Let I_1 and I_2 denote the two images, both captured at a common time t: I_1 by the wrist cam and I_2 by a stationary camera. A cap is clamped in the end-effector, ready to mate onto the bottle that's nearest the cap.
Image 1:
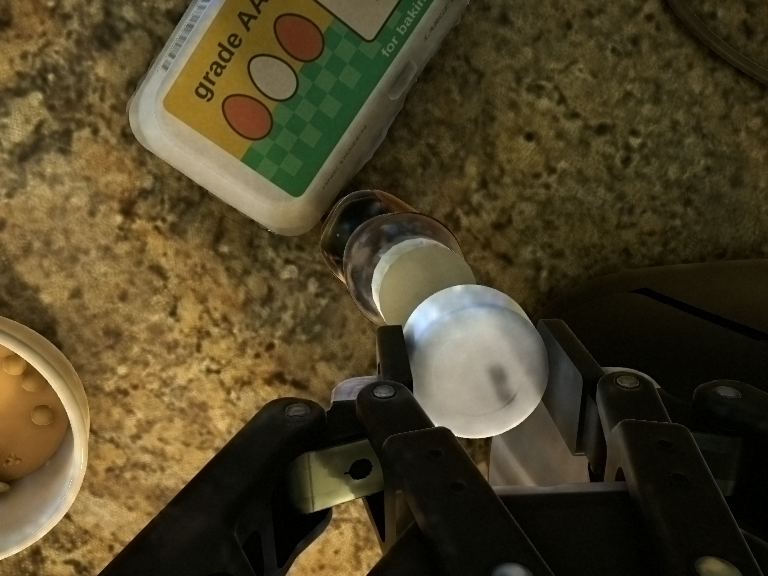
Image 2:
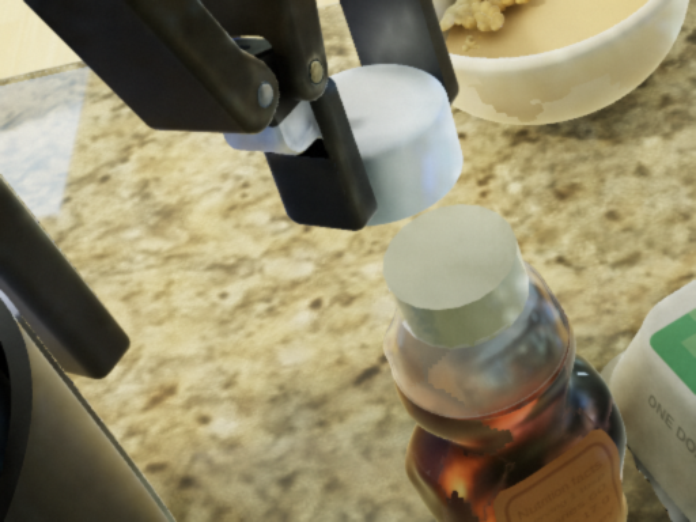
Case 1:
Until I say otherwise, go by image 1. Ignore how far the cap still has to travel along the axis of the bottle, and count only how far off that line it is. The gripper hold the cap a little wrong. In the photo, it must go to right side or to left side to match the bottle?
Left side

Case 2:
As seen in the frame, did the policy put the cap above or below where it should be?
Below

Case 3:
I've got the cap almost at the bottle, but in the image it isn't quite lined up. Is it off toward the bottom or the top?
bottom

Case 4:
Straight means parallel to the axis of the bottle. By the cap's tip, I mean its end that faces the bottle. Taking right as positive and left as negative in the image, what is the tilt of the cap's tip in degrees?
9°
